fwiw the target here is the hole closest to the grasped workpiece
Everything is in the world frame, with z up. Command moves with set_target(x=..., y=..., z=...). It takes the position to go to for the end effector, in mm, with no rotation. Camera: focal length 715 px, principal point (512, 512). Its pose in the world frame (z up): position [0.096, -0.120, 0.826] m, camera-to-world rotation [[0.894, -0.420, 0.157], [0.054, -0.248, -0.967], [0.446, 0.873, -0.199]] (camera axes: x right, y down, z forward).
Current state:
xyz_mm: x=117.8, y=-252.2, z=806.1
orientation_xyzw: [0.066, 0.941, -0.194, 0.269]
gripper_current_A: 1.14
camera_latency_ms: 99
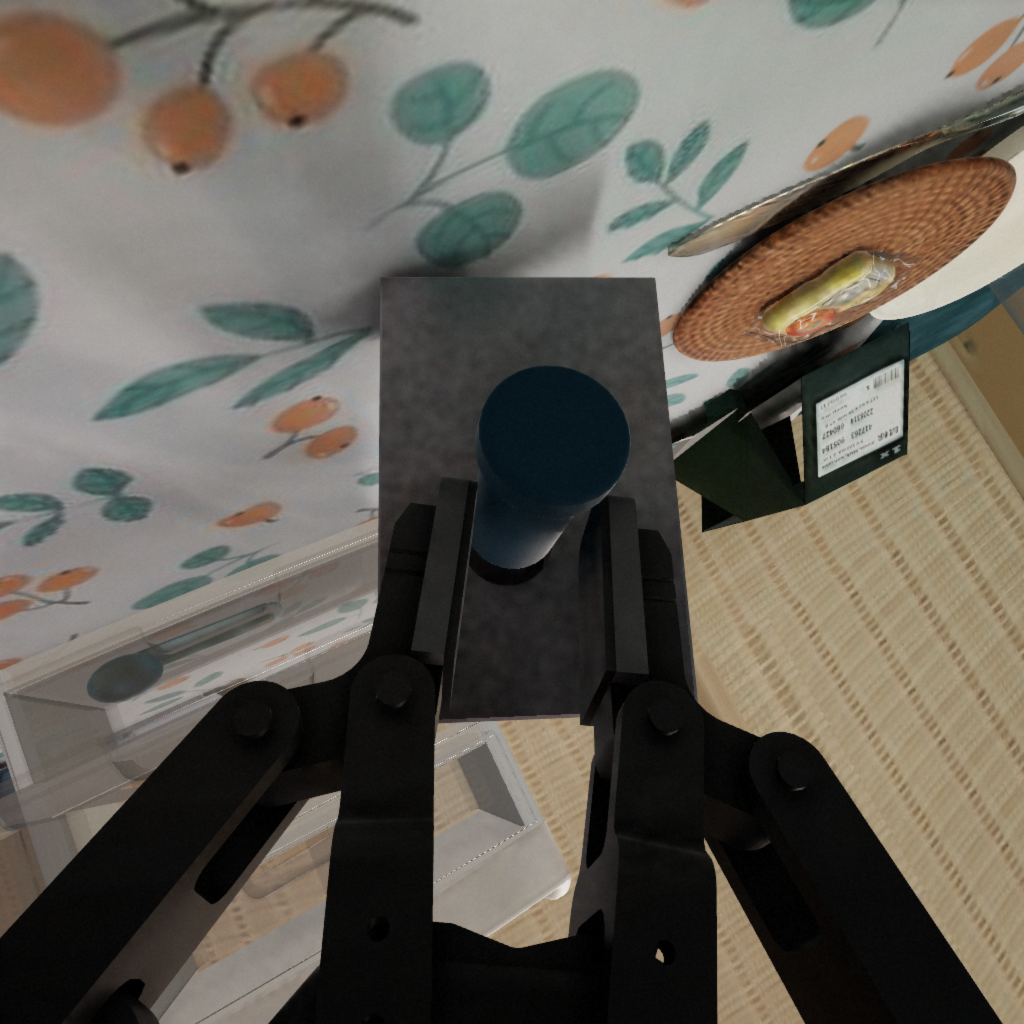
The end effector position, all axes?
x=117.8, y=-252.2, z=806.1
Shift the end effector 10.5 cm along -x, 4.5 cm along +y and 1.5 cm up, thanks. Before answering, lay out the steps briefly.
Now at x=117.8, y=-252.2, z=806.1
Move by x=-105.0, y=45.0, z=15.0
x: 117.8 - 105.0 = 12.8
y: -252.2 + 45.0 = -207.2
z: 806.1 + 15.0 = 821.1
Answer: set_target(x=12.8, y=-207.2, z=821.1)
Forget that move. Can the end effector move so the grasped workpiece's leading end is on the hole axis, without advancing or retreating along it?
set_target(x=117.6, y=-252.2, z=806.3)
